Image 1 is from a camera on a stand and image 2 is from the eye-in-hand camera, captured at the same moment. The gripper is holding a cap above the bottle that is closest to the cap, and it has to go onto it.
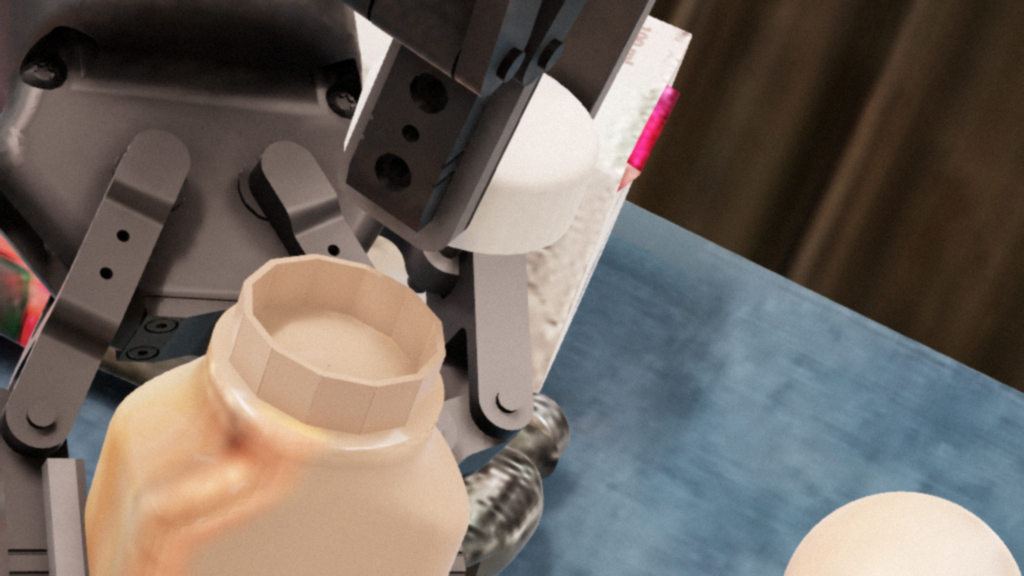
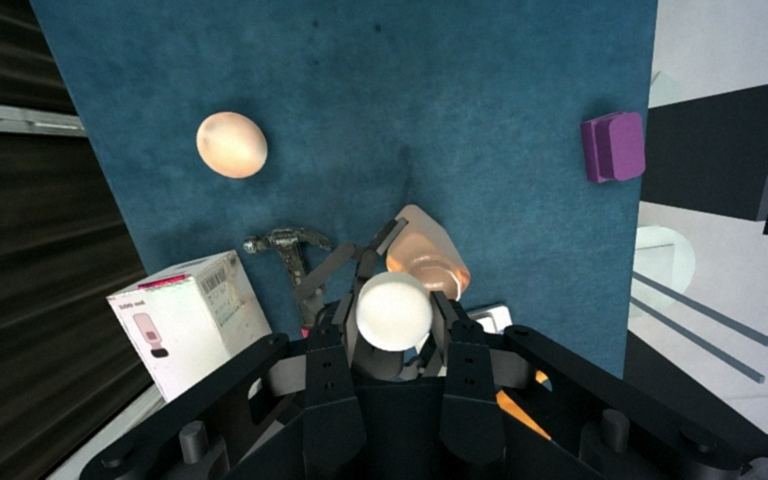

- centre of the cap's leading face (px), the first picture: [459, 179]
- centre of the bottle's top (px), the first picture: [345, 317]
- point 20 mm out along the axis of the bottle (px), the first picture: [379, 221]
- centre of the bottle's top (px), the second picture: [432, 291]
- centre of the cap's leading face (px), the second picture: [393, 304]
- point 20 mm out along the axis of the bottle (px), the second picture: [436, 307]
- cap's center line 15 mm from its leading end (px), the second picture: [394, 318]
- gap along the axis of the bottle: 20 mm
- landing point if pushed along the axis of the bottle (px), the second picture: [394, 288]
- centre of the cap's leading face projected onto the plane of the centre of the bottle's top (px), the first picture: [425, 271]
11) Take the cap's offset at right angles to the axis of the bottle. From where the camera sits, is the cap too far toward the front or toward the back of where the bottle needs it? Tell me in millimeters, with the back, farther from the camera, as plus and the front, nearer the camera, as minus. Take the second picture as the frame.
-4 mm
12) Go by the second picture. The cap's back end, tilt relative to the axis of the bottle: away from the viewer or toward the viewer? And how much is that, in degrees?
toward, 0.6 degrees
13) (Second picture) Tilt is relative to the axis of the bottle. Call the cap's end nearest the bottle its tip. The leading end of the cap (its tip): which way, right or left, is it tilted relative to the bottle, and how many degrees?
Left, 3.1°
